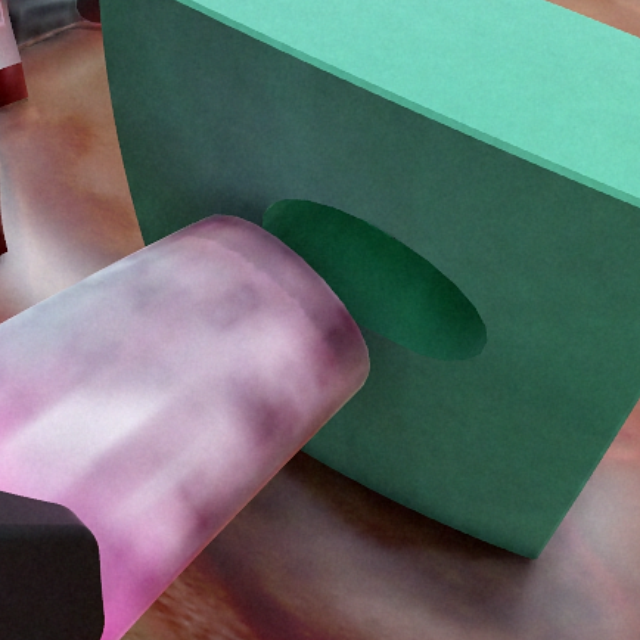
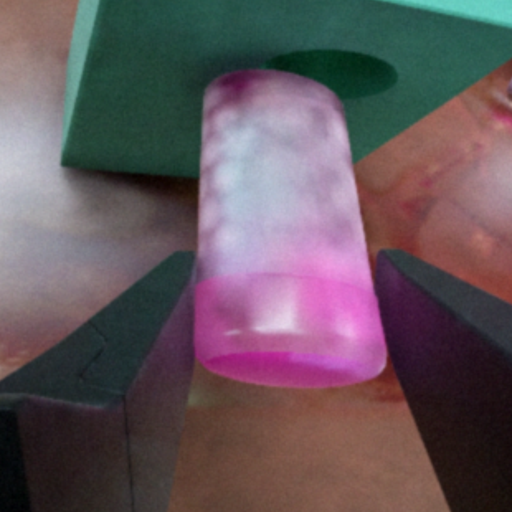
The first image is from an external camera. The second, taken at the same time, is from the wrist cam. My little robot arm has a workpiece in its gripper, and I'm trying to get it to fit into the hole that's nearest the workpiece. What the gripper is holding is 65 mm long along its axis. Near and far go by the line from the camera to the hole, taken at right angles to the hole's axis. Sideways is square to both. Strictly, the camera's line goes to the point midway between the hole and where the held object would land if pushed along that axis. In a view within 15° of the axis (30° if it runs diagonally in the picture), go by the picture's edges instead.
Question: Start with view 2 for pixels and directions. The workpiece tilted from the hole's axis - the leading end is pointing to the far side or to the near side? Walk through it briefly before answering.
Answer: If it were straight, the workpiece would be seen about 62° from end-on
It's seen about 49° from end-on
Its rear end leans 62 - 49 = 13° to the near side, so its leading end points to the far side
=> far side

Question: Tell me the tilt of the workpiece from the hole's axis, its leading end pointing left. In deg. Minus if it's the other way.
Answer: 0

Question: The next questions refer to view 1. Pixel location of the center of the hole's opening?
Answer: [364, 279]

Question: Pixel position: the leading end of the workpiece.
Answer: [277, 292]

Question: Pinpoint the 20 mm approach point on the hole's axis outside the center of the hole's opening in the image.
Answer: [278, 390]

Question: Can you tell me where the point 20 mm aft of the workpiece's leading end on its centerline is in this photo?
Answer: [172, 365]

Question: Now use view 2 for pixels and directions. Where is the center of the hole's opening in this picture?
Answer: [331, 74]

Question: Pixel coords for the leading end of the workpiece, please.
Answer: [277, 98]

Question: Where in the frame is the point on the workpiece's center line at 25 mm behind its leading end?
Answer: [282, 186]

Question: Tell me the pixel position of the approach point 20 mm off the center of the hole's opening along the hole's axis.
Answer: [340, 150]

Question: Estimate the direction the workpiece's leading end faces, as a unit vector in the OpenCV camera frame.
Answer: [0.01, -0.82, 0.57]

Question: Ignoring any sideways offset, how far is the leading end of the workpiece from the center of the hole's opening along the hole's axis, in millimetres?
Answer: 5.0 mm

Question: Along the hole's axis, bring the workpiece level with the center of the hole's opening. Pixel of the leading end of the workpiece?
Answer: [275, 80]

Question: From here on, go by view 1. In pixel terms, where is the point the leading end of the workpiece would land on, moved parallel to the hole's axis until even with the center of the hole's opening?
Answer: [297, 270]
